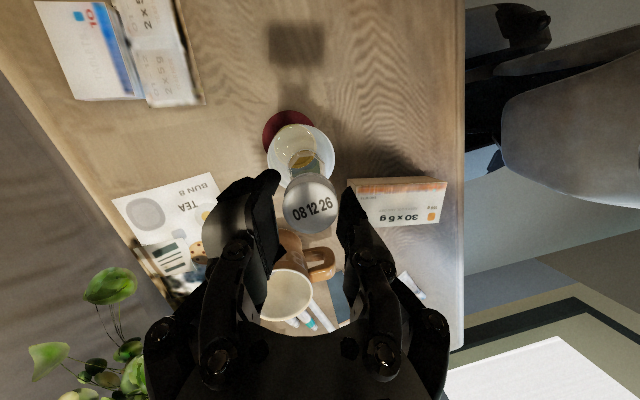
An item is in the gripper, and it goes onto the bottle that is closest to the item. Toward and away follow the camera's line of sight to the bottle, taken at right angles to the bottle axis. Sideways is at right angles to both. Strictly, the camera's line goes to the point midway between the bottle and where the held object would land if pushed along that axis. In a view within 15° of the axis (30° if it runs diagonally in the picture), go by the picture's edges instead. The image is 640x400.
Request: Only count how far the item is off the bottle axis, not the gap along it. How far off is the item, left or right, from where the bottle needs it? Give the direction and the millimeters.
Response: 4.7 mm left
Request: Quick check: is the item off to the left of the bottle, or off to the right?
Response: It's off to the left.
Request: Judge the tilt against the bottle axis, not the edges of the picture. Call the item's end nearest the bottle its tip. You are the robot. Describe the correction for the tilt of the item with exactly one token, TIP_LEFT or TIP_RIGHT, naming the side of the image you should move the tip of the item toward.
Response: TIP_LEFT
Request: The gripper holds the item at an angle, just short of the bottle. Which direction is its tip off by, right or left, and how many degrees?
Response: Right, 6 degrees
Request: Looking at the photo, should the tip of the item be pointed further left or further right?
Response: It should be pointed further left.
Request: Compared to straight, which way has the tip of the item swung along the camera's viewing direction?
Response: Away from the camera
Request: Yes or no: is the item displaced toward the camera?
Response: No
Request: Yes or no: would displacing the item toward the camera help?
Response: Yes
